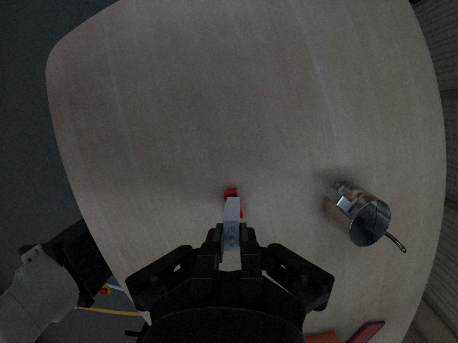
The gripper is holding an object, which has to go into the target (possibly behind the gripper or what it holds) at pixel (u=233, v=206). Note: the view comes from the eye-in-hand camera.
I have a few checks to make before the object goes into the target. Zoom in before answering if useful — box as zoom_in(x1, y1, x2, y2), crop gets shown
zoom_in(180, 180, 280, 280)
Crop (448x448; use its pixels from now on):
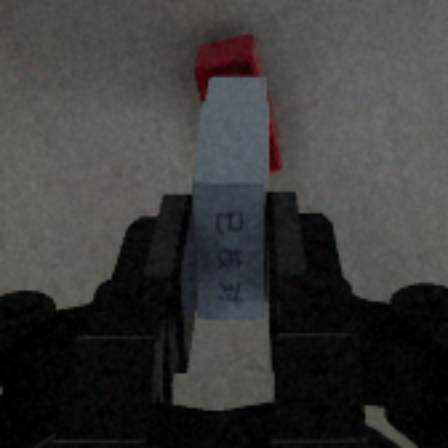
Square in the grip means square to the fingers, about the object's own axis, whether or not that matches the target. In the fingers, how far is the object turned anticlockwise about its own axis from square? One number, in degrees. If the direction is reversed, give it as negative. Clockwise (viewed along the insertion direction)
-1
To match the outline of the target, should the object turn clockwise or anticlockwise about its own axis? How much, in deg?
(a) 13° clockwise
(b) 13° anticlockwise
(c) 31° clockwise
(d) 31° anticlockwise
b
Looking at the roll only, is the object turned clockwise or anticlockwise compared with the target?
clockwise
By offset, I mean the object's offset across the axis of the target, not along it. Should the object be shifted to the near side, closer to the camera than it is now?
No
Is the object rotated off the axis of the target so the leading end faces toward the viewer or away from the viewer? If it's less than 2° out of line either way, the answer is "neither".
neither
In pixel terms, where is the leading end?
(239, 137)
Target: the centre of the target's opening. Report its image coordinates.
(238, 120)
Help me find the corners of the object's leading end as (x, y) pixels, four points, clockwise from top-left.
(209, 76), (266, 76), (267, 194), (212, 195)
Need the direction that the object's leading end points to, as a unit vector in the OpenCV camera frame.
[0.05, -0.22, 0.98]
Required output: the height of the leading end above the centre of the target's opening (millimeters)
20 mm
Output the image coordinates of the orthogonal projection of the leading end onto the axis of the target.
(236, 148)
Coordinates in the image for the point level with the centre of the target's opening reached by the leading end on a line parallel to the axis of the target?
(240, 110)
